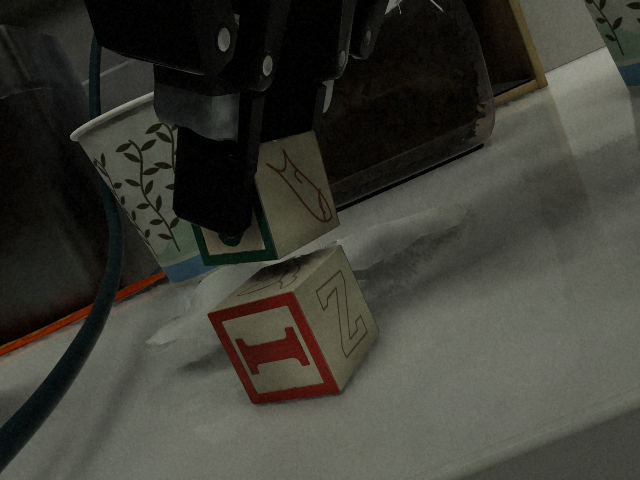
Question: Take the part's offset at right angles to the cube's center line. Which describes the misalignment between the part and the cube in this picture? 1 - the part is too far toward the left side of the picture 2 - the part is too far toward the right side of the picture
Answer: 2

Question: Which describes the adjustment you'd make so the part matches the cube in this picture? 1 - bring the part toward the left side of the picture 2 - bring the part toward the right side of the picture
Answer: 1

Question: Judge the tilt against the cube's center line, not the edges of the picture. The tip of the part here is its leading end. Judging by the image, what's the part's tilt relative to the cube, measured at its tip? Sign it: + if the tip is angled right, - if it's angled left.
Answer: -9°

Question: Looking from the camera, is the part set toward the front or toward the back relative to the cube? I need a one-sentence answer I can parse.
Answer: It is set toward the back.

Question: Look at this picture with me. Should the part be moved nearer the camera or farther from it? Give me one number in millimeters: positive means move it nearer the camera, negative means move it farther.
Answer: +13.3 mm

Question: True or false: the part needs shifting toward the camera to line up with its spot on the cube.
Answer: True
